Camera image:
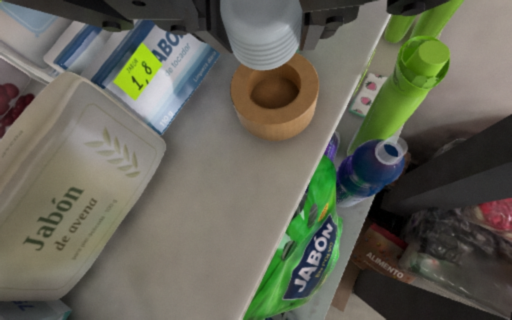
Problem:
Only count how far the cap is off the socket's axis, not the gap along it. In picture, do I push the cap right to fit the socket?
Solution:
Yes
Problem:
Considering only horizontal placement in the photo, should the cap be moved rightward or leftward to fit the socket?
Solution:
It should be moved rightward.
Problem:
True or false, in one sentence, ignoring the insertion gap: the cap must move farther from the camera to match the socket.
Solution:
True, it must move farther from the camera.
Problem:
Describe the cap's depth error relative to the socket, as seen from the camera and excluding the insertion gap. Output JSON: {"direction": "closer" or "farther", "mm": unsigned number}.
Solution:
{"direction": "closer", "mm": 1.2}
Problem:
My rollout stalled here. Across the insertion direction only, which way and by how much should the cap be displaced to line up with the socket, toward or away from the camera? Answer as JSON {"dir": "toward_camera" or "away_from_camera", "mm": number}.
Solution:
{"dir": "away_from_camera", "mm": 1.2}
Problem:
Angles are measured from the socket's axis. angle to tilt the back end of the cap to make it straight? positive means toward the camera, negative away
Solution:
-12°
